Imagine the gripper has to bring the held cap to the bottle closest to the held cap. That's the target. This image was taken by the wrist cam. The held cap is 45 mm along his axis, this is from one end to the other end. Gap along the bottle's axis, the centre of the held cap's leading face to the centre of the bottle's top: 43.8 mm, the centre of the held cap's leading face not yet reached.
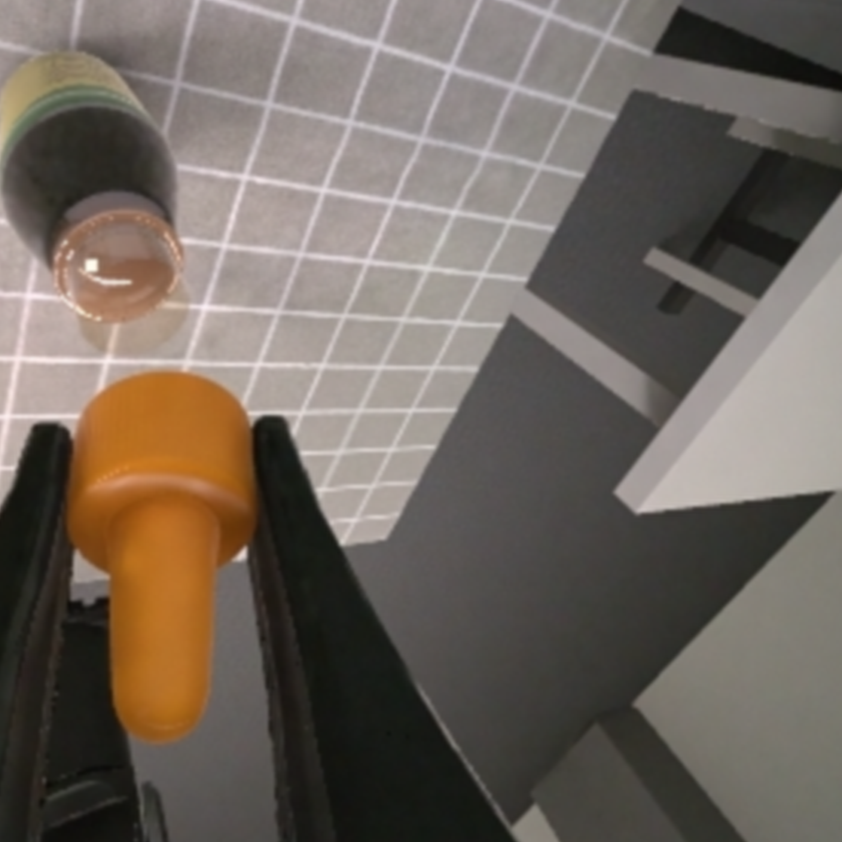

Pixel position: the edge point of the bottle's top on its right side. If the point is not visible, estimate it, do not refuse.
[174, 257]
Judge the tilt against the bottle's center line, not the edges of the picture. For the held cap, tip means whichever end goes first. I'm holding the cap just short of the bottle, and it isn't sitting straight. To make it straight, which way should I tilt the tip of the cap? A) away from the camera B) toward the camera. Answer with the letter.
B
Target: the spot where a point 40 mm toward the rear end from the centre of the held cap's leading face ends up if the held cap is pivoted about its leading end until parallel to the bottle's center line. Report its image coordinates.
[240, 675]
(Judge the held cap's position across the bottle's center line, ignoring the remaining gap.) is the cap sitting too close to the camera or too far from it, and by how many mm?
too far from the camera, 7.4 mm
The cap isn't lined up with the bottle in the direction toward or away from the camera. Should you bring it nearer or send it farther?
Nearer
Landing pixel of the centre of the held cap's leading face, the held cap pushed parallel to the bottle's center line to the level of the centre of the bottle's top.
[121, 302]
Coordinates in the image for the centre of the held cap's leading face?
[164, 435]
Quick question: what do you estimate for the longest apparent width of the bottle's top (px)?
110 px
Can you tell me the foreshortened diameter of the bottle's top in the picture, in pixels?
90 px
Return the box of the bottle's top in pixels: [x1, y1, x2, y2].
[66, 226, 175, 320]
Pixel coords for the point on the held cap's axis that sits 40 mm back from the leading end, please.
[161, 690]
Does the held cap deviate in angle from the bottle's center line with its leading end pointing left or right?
right
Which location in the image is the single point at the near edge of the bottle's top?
[107, 229]
